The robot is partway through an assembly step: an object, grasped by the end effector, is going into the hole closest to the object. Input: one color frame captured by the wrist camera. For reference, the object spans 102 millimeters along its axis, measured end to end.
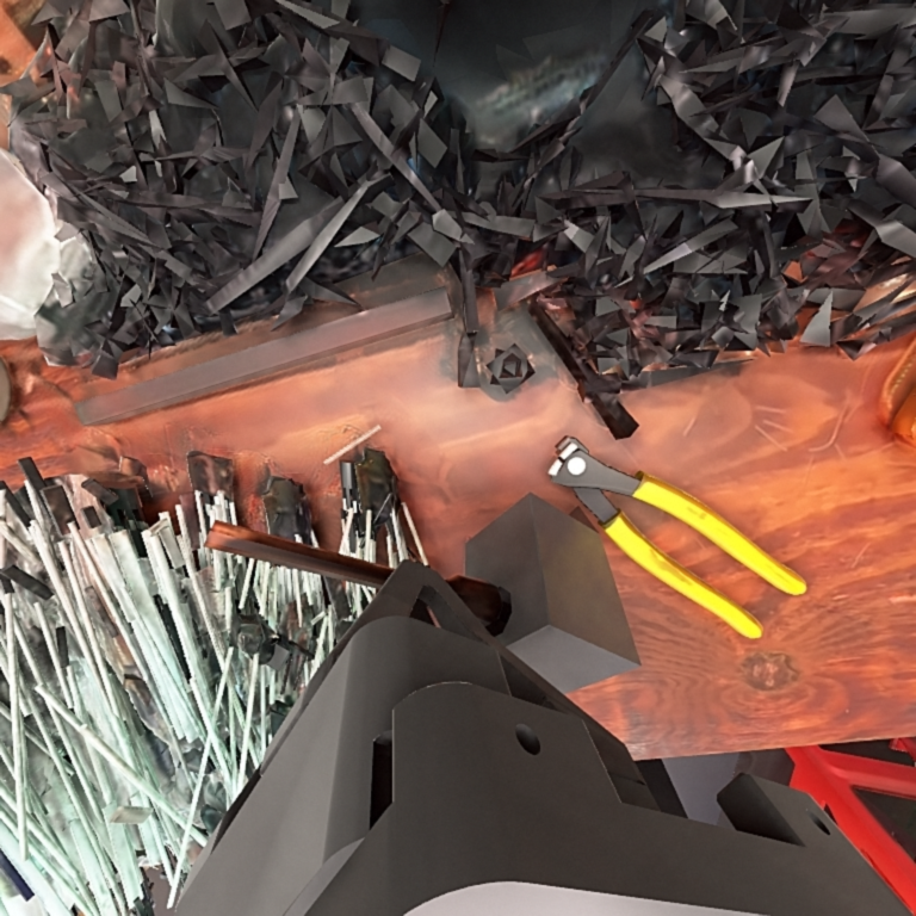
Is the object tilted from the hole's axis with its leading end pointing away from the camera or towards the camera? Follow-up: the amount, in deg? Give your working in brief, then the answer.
Leading end at (492, 606)
50 mm back along its center line: (379, 576)
If it were straight, that would be at (383, 558)
The difference has a component of 2.6 px towards the camera
At about 0.94 px/mm, that's 2.6 / 0.94 = 2.8 mm
Its back end leans asin(2.8 / 50) = 3° that way, so its leading end points away from the camera
So: away, 3 deg

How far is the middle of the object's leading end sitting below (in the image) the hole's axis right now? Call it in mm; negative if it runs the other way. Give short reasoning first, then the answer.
Leading end at (492, 606), hole at (494, 612)
Gap along the axis ≈ 1.4 mm
Pushed straight in, it lands at (495, 607)
Its miss has a component of 4.7 px up in the image
Scale that way ≈ 2.65 px/mm
Offset = 4.7 / 2.65 = 1.8 mm
So: -1.8

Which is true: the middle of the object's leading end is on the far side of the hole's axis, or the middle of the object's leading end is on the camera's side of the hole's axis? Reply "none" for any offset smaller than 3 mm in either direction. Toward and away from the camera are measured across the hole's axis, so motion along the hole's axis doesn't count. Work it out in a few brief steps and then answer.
Leading end at (492, 606), hole at (494, 612)
Gap along the axis ≈ 1.4 mm
Pushed straight in, it lands at (495, 607)
Its miss has a component of 0.8 px away from the camera
Scale that way ≈ 1.51 px/mm
Offset = 0.8 / 1.51 = 0.5 mm
So: none

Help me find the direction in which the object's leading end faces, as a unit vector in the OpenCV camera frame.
[0.81, 0.37, 0.45]
